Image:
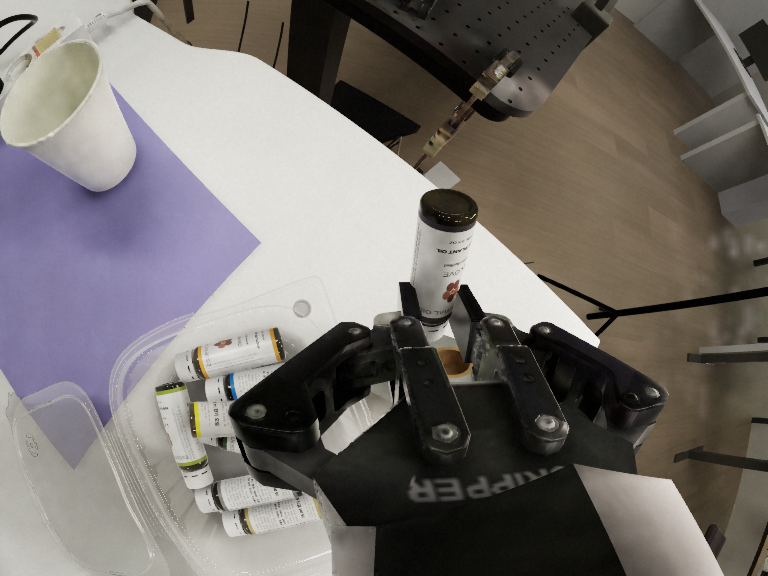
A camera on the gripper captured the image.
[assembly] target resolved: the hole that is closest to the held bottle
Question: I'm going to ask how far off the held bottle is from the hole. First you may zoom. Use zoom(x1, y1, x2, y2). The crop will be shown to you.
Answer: zoom(290, 160, 530, 400)
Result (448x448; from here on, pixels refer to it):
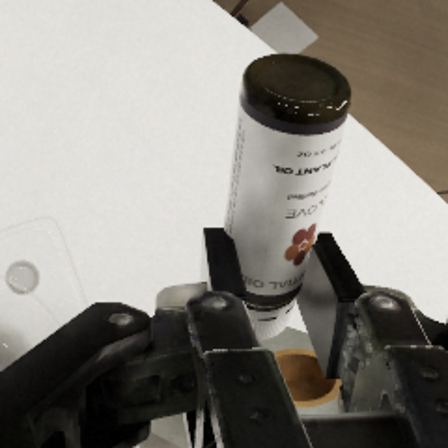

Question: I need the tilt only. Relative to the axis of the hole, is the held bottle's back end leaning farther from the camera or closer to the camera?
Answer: Closer

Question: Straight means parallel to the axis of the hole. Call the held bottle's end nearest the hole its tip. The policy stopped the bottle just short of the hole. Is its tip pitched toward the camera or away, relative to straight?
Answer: Its tip is pitched away from the camera.

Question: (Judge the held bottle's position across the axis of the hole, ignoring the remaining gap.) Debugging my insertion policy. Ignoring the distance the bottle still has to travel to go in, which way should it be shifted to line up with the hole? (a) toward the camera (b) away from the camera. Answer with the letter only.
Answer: b
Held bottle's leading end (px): [253, 311]
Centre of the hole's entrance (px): [298, 376]
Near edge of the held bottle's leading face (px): [249, 341]
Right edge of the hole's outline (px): [336, 378]
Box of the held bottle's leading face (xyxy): [217, 284, 289, 341]
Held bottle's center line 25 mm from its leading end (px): [265, 253]
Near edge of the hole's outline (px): [297, 401]
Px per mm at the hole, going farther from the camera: 1.9
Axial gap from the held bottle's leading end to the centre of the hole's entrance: 27 mm
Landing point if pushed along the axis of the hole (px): [251, 384]
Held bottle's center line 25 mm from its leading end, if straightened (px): [256, 234]
